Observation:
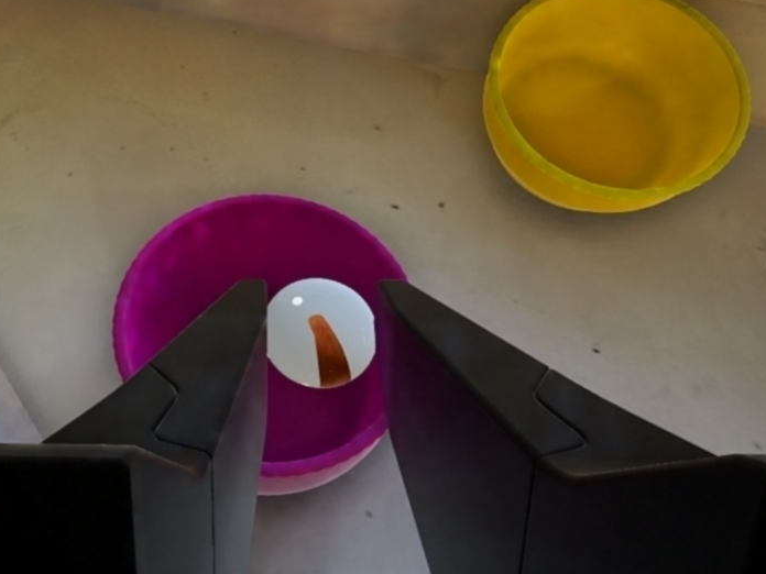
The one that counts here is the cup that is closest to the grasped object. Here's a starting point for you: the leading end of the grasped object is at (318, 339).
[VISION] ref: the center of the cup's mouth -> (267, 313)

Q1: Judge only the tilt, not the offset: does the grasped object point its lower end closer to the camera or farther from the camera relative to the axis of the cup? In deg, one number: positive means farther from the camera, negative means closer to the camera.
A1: +0.4
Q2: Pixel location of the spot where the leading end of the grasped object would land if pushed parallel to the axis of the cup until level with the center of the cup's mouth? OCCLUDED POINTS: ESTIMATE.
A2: (308, 385)
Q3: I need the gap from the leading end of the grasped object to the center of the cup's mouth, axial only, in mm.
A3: 17
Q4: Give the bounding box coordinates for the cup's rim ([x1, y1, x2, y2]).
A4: [124, 200, 411, 461]
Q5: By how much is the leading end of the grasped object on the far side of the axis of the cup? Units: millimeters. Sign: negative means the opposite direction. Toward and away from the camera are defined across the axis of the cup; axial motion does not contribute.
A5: -13
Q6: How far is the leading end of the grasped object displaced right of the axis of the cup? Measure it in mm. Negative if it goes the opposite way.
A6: +9
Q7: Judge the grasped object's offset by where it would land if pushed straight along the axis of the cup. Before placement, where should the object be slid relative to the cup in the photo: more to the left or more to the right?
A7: It should be slid more to the left.
